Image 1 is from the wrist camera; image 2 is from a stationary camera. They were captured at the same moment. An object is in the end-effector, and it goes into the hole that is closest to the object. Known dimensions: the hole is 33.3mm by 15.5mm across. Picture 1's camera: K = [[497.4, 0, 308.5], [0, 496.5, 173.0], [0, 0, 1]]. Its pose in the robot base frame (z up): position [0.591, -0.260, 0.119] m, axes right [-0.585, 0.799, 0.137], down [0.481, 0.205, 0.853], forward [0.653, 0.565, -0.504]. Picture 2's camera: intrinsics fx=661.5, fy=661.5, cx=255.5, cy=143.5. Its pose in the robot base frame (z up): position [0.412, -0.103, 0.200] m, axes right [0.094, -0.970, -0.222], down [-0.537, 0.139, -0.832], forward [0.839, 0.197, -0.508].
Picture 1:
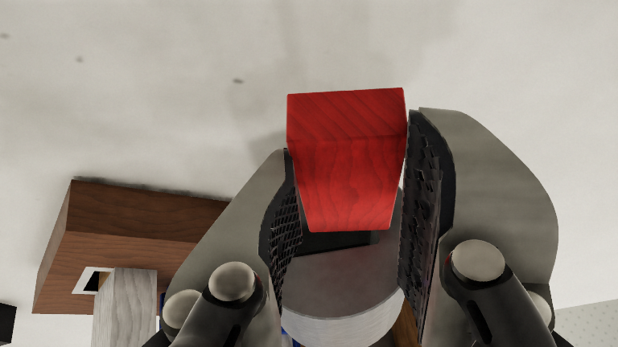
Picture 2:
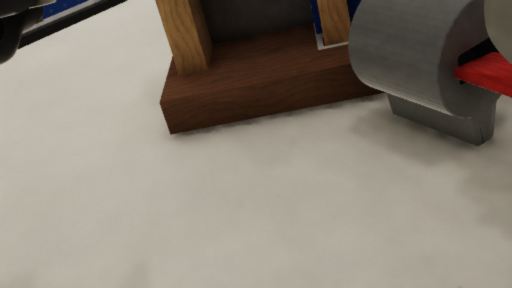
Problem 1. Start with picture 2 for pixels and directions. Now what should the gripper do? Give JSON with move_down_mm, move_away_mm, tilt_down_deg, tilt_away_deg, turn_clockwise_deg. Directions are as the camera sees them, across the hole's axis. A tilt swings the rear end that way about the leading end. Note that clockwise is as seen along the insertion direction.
{"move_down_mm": -4.5, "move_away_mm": 5.6, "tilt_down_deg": 1, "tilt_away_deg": 1, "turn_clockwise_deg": -8}
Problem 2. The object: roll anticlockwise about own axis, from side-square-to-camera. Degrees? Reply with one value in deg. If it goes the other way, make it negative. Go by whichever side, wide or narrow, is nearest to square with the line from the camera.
25
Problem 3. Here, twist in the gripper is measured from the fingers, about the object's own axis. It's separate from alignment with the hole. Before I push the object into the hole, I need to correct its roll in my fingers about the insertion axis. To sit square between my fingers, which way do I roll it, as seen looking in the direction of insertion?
Clockwise
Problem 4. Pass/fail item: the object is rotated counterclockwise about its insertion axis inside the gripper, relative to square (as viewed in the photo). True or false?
True
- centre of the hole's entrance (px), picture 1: (329, 230)
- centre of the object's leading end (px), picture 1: (349, 224)
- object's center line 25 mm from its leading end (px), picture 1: (348, 194)
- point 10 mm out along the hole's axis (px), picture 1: (327, 218)
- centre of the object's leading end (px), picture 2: (473, 64)
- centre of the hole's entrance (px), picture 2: (482, 56)
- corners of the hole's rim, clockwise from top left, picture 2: (457, 56), (503, 28), (504, 57), (459, 85)
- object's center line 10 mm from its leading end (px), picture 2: (490, 68)
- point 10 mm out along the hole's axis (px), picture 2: (499, 61)
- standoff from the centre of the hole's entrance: 0.6 mm
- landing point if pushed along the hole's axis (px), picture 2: (472, 64)
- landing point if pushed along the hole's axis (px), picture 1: (349, 225)
